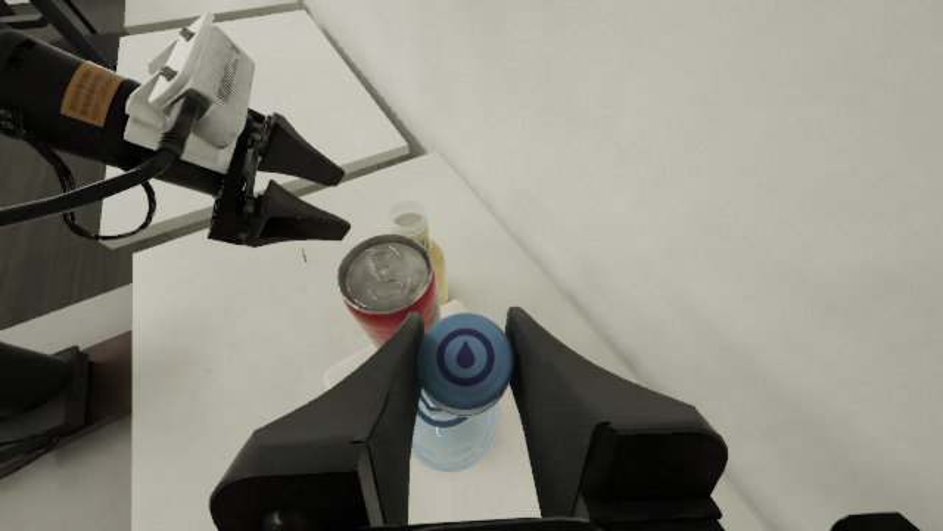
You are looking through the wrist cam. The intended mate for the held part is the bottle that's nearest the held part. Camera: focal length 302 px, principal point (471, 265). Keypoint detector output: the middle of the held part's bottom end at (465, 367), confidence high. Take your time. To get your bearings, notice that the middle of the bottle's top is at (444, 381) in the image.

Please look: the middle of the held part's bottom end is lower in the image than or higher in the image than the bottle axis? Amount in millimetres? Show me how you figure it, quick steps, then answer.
Lower end at (465, 367), bottle at (444, 381)
Gap along the axis ≈ 30.5 mm
Pushed straight on, it lands at (464, 387)
Its miss has a component of 5.1 px down in the image
Scale that way ≈ 2.41 px/mm
Offset = 5.1 / 2.41 = 2.1 mm
So: 2.1 mm lower
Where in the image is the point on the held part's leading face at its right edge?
(509, 367)
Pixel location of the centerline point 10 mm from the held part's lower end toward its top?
(465, 359)
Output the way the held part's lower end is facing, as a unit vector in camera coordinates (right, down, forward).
[-0.03, 0.55, 0.83]
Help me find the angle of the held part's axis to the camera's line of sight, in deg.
15
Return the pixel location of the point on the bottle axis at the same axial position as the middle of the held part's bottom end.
(439, 361)
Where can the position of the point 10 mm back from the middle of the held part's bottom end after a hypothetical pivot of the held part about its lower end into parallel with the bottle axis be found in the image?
(465, 358)
